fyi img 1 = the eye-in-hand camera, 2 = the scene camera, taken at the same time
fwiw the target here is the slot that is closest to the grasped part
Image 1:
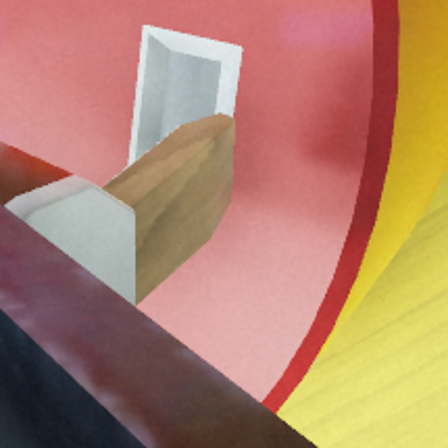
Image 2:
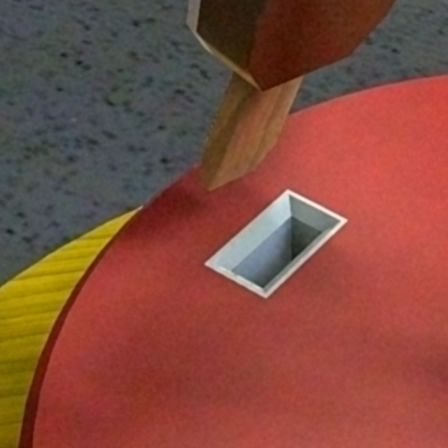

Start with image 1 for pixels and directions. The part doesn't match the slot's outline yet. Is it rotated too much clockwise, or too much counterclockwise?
It's rotated too much clockwise.
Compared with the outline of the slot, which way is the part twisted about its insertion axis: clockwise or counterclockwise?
It's twisted clockwise.
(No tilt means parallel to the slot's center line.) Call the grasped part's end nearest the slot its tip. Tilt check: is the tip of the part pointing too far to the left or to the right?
right
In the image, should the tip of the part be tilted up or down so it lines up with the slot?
down
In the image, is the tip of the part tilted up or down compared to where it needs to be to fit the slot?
up
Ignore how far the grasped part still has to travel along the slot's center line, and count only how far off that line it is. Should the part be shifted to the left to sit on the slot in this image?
Yes
